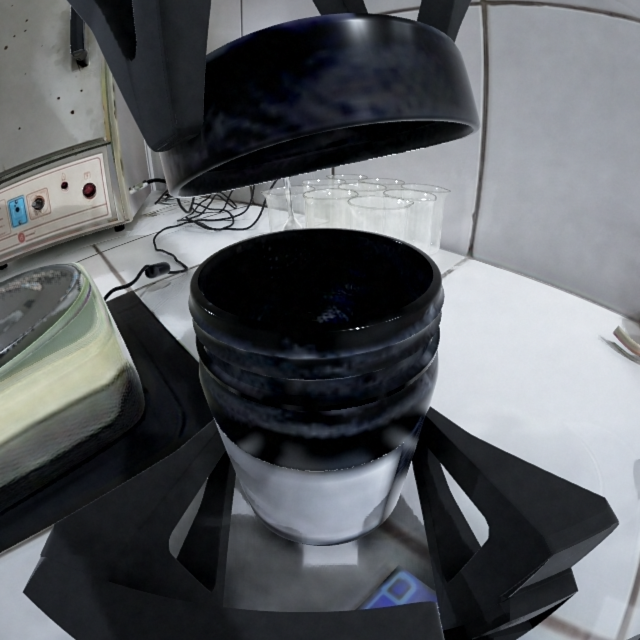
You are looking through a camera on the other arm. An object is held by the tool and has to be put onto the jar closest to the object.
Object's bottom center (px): (324, 158)
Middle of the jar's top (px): (314, 261)
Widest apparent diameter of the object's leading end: 317 px
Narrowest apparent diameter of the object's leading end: 41 px
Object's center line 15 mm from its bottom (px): (308, 94)
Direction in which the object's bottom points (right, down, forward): [0.22, 0.90, 0.36]
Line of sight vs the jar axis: 68 degrees
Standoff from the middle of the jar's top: 23 mm
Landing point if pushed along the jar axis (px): (327, 257)
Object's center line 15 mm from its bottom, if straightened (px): (322, 90)
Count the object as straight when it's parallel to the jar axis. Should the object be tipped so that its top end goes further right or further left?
right
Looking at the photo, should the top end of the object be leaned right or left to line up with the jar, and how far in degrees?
Right, 11°
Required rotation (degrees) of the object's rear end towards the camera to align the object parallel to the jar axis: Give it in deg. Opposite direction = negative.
10
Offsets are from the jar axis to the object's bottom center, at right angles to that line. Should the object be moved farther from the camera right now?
No
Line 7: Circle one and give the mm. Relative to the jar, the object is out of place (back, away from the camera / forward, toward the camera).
Back, away from the camera, 2 mm
